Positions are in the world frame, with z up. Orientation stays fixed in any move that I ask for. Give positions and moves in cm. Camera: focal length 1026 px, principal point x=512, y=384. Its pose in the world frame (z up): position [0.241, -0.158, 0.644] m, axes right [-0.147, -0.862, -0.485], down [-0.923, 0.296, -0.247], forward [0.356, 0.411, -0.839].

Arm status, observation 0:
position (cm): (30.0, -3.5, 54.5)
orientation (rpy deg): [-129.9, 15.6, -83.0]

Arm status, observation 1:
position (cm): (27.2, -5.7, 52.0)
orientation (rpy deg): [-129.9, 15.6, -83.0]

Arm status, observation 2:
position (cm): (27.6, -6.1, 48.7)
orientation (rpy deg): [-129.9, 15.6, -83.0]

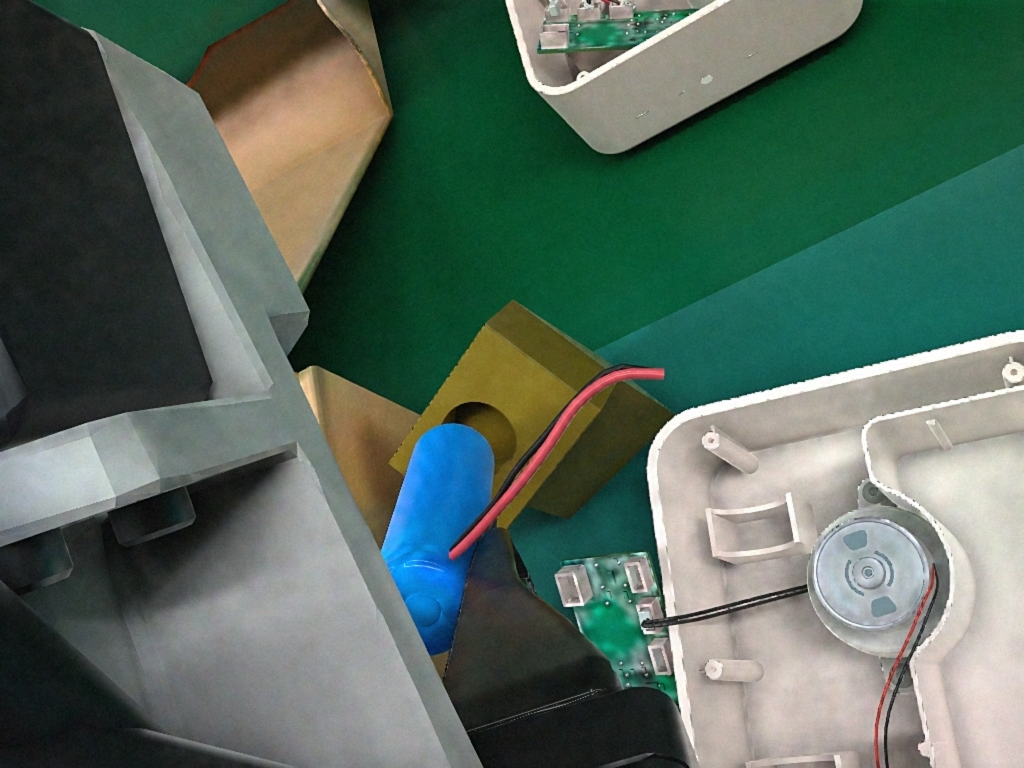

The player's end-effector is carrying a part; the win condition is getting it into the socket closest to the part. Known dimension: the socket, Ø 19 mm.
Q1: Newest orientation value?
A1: [-129.9, 15.6, -83.0]
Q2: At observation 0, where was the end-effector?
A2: (30.0, -3.5, 54.5)
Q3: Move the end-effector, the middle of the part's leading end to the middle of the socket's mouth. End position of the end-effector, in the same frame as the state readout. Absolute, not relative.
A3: (28.5, -5.9, 47.1)
